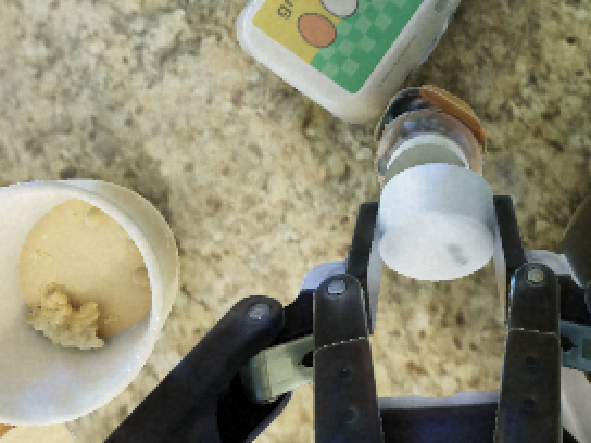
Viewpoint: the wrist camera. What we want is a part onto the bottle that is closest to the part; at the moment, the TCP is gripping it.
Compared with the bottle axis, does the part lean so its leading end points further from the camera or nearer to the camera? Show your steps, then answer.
If it were straight, the part would be seen about 19° from end-on
It's seen about 53° from end-on
Its rear end leans 53 - 19 = 34° further from the camera, so its leading end points nearer to the camera
Answer: Nearer
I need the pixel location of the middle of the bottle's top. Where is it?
[427, 188]
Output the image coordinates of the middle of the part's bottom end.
[437, 201]
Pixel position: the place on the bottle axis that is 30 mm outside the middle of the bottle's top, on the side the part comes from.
[425, 217]
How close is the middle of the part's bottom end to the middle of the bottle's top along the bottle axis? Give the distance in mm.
Can't tell exactly from this far: probably 9 to 30 mm. A closer look would help.
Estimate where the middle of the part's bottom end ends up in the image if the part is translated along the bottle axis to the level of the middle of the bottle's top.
[437, 188]
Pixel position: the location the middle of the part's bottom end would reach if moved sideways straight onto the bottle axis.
[426, 201]
